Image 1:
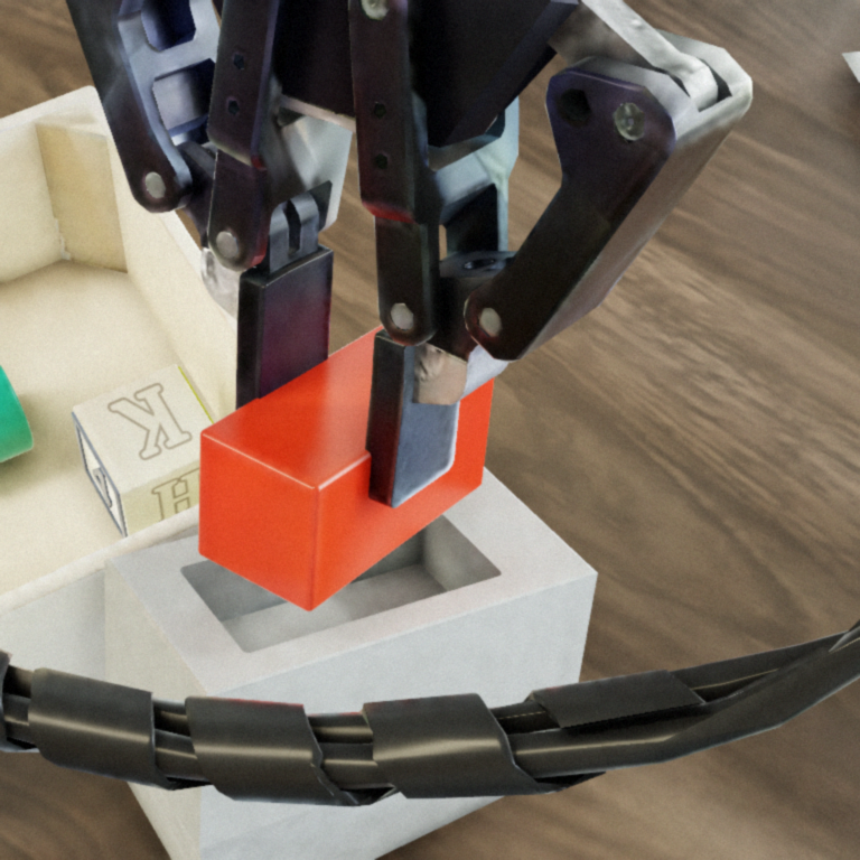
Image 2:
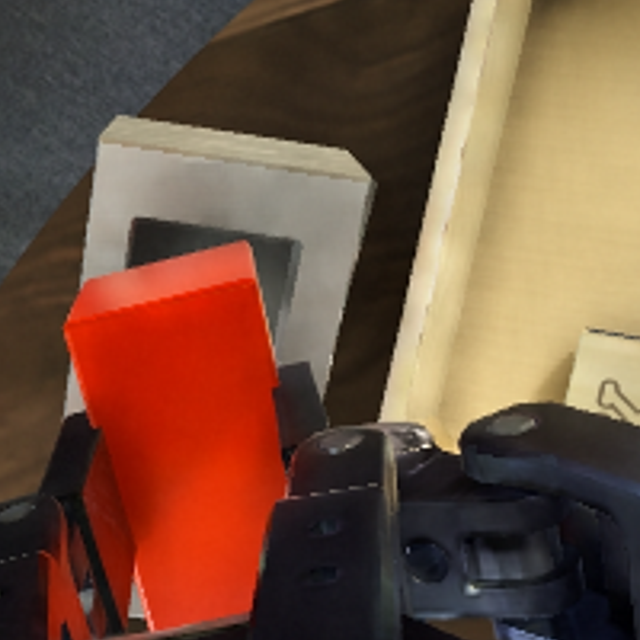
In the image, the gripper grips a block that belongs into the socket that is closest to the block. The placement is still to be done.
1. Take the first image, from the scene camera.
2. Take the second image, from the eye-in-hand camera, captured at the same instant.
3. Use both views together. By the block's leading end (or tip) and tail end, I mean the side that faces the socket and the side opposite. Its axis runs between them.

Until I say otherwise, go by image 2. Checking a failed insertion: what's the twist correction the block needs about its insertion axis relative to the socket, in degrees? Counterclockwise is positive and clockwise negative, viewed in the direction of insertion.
-23°

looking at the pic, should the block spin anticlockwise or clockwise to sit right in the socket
clockwise

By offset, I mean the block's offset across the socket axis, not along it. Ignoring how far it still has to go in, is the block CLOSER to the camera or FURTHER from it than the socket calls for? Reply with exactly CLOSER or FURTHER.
FURTHER

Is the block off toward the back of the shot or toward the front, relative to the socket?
Toward the back

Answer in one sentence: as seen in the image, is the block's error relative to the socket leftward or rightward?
Its error is rightward.
